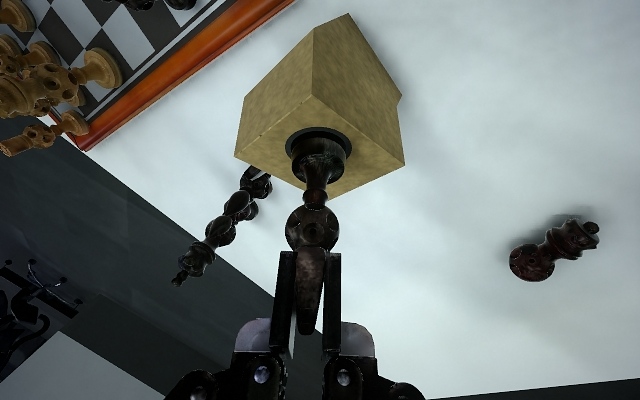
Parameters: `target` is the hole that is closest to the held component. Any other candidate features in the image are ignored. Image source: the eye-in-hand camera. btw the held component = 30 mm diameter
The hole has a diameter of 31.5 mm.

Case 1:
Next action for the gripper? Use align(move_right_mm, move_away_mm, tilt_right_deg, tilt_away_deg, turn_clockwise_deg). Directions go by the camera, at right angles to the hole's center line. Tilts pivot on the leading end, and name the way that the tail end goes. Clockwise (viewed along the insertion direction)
align(-0.1, 1.5, 1, 8, 0)

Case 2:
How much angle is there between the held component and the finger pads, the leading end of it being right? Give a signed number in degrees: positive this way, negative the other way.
0

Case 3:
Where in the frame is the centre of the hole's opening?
(318, 149)

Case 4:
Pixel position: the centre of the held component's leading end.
(318, 156)

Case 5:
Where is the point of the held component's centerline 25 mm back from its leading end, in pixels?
(316, 192)

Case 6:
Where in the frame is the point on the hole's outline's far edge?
(318, 165)

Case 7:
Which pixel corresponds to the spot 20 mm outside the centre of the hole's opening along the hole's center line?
(317, 179)

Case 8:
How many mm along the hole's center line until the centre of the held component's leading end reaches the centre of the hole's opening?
6.2 mm

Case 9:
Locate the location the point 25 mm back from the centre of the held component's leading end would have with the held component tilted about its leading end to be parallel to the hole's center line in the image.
(317, 196)

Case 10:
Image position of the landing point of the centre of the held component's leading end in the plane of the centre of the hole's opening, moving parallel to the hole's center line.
(318, 147)

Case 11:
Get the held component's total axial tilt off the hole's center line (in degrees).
8
